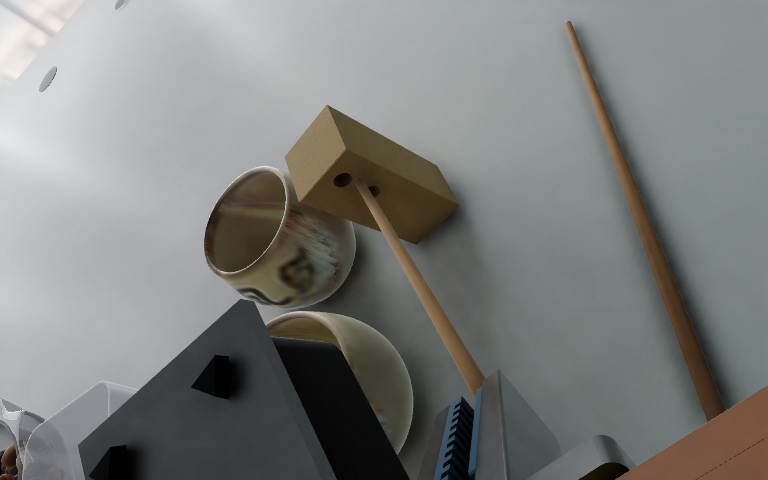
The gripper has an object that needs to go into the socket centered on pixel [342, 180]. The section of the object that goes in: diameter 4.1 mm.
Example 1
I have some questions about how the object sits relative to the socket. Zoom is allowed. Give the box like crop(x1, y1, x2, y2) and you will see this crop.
crop(300, 140, 400, 240)
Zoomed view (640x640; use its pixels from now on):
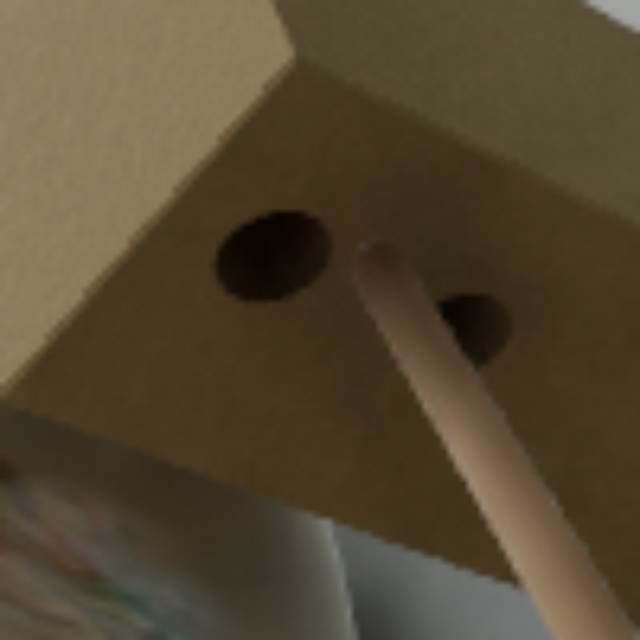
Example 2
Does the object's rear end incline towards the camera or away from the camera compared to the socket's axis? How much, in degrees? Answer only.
6° towards
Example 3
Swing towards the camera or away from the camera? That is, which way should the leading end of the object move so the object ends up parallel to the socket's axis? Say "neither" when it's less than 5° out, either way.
Towards
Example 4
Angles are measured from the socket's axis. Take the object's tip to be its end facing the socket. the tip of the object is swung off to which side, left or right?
left
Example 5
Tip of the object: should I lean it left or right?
Right.
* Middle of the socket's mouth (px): (273, 257)
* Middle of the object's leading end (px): (370, 254)
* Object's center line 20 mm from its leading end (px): (474, 431)
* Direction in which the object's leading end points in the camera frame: [-0.37, -0.65, 0.67]
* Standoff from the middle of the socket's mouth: 2.1 mm
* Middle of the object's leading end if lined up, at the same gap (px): (282, 278)
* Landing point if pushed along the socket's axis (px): (361, 233)
